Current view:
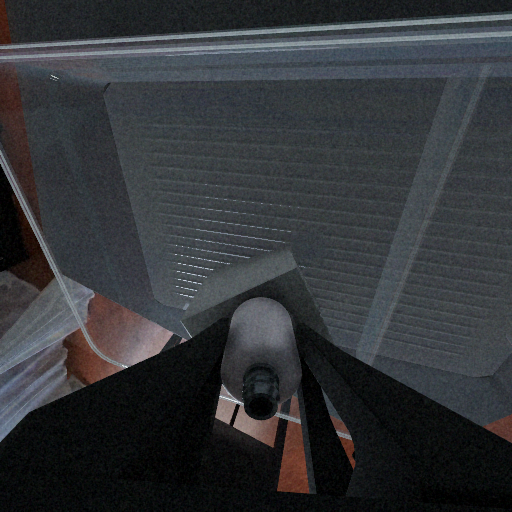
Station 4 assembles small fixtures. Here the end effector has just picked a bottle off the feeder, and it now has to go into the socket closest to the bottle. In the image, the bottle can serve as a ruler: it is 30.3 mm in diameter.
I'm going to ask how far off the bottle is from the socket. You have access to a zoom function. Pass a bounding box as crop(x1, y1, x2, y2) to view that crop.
crop(130, 240, 340, 450)
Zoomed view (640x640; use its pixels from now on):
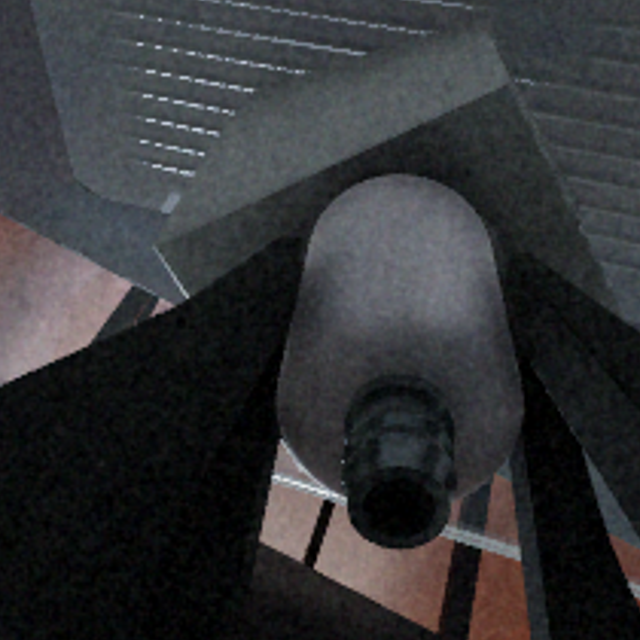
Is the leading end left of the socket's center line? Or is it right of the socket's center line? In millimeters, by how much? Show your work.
Leading end at [399, 253], socket at [409, 272]
Gap along the axis ≈ 1.2 mm
Pushed straight in, it lands at [399, 250]
Its miss has a component of 9.4 px left
Scale that way ≈ 5.87 px/mm
Offset = 9.4 / 5.87 = 1.6 mm
Final answer: 1.6 mm left
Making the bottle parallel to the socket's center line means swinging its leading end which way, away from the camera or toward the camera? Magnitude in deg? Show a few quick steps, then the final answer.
If it were straight, the bottle would be seen about 31° from end-on
It's seen about 30° from end-on
Its rear end leans 31 - 30 = 1° toward the camera, so its leading end points away from the camera
Final answer: 1 degree toward
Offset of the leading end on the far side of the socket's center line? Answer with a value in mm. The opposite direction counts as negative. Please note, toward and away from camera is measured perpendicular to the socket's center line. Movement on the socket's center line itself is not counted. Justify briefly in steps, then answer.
Leading end at [399, 253], socket at [409, 272]
Gap along the axis ≈ 1.2 mm
Pushed straight in, it lands at [399, 250]
Its miss has a component of 22.9 px toward the camera
Scale that way ≈ 5.19 px/mm
Offset = 22.9 / 5.19 = 4.4 mm
Final answer: -4.4
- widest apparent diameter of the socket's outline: 190 px
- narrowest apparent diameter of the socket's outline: 167 px
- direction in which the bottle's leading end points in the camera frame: [0.02, -0.26, 0.96]
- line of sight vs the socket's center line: 32 degrees
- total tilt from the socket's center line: 1 degree
